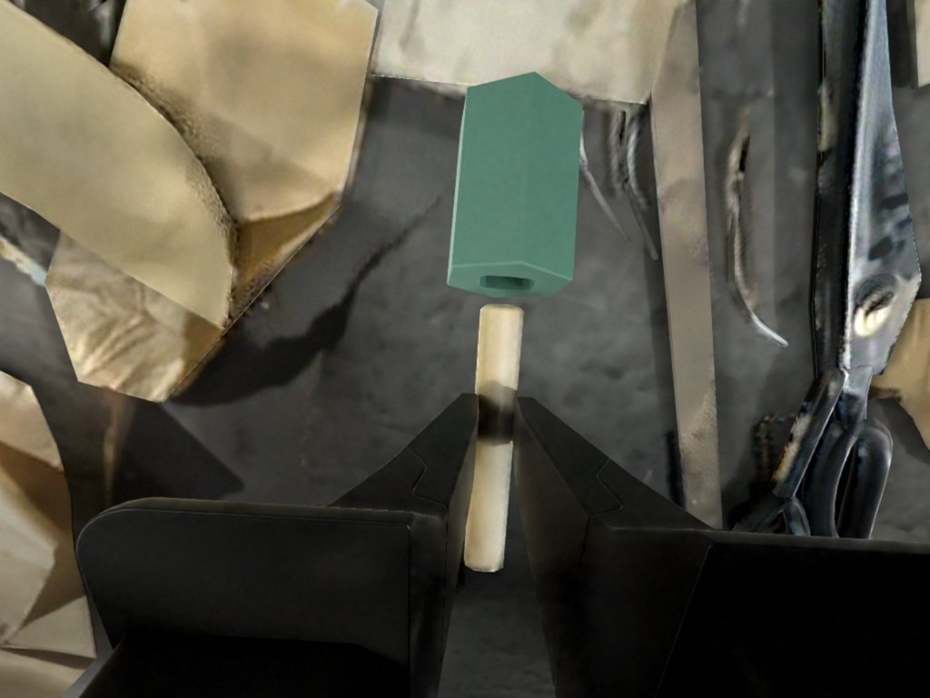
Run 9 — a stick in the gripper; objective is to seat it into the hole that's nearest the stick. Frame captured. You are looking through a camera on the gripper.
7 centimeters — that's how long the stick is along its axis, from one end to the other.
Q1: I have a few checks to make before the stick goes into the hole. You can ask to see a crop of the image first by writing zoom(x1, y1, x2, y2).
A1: zoom(400, 220, 600, 420)
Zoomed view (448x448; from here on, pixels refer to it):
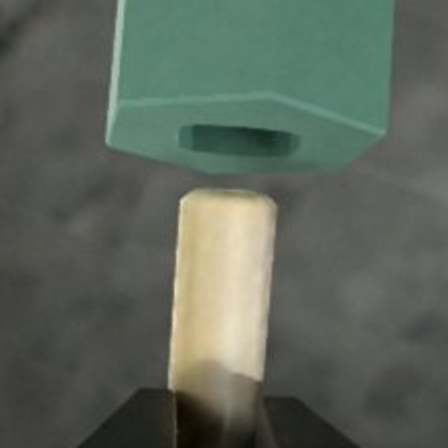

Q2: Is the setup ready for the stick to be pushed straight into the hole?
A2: Not yet. Tilt the stick's rear end 15.6° closer to the camera, pivoting on its leading end. Shift the stick 6.4 mm closer to the camera. Then push it straight in.
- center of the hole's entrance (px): (237, 141)
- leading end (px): (229, 190)
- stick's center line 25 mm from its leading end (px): (213, 409)
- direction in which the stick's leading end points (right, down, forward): [0.06, -0.99, -0.16]
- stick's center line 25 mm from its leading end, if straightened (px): (213, 418)
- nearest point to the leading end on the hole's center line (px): (234, 177)
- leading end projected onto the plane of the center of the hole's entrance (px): (232, 157)
